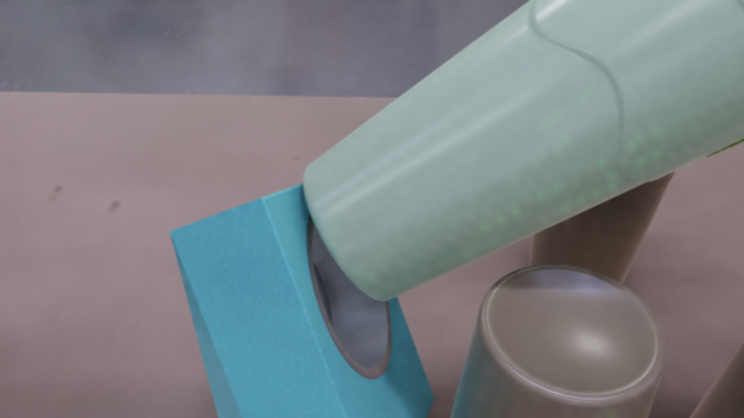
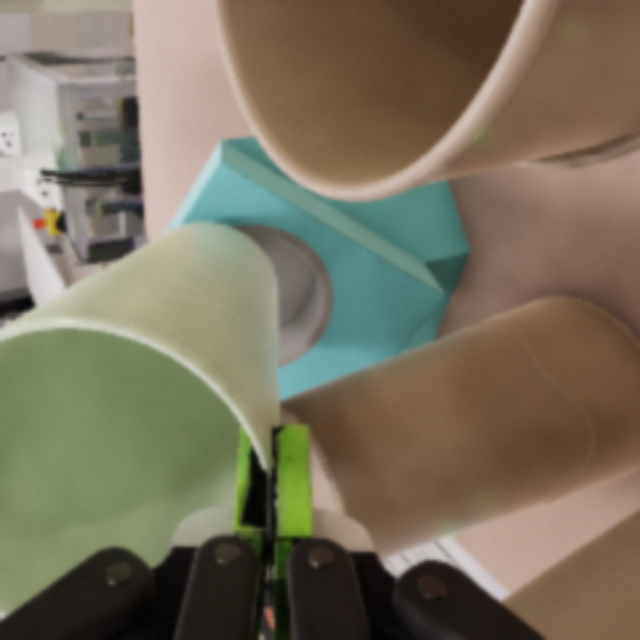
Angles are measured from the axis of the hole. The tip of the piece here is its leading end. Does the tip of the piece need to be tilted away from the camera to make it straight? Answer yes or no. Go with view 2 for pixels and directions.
no
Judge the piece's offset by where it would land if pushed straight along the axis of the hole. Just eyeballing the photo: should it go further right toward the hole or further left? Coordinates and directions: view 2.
It should go further right.
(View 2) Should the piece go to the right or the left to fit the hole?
It should go to the right.
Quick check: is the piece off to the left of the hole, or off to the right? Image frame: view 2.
It's off to the left.
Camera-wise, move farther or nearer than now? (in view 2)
Farther
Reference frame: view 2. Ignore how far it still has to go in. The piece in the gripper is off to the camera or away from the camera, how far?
To the camera, 10 mm.
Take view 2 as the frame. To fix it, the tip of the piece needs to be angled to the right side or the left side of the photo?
It needs to be angled to the left side.
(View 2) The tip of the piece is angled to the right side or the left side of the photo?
It is angled to the right side.
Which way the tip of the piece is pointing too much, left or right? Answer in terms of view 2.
It points too much to the right.
